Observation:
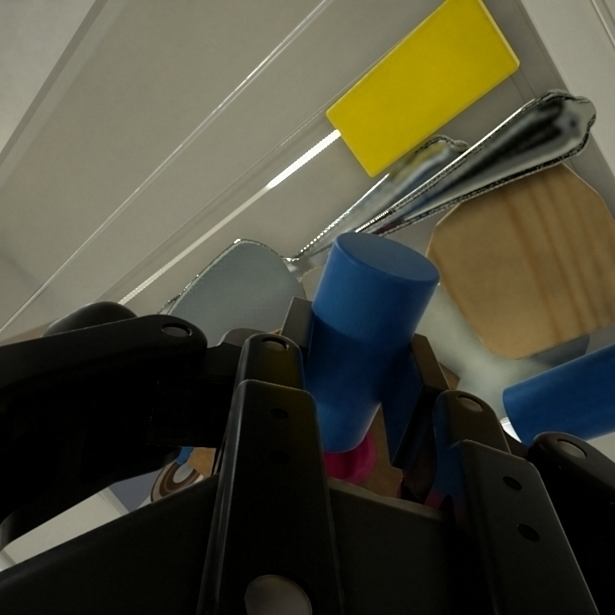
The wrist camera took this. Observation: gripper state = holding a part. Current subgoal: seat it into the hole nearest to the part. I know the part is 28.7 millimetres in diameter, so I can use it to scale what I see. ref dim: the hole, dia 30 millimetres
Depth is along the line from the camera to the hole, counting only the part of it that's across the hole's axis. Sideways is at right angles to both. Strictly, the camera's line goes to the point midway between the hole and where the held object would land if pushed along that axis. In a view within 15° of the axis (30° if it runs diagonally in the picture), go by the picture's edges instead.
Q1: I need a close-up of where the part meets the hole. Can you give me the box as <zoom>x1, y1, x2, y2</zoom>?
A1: <zoom>190, 160, 570, 540</zoom>
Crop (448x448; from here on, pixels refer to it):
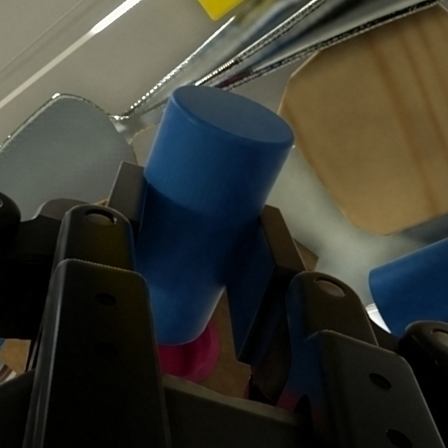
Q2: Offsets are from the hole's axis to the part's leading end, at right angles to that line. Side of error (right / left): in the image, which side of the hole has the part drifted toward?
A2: Left
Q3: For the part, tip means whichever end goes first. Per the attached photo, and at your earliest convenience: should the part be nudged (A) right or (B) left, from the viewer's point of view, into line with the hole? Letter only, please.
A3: A
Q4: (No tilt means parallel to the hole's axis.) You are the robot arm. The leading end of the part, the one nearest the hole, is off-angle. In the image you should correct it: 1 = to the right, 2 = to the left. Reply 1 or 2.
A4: 2
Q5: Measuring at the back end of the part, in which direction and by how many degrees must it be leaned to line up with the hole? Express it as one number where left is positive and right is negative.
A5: -13°
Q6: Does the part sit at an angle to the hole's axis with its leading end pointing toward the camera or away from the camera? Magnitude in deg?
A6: Toward, 5 degrees
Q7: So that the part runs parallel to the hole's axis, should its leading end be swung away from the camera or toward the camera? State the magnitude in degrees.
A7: Away, 5 degrees
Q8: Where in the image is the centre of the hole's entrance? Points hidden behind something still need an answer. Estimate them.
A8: [163, 323]
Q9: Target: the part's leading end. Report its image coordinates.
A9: [154, 305]
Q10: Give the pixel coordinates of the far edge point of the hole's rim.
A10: [186, 294]
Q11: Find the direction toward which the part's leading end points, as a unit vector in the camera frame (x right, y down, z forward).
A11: [-0.29, 0.84, 0.46]
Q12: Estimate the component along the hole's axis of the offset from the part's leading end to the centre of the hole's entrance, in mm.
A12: 5.9 mm
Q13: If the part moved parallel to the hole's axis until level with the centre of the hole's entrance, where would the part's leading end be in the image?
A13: [144, 317]
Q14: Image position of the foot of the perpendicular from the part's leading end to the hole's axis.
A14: [173, 312]
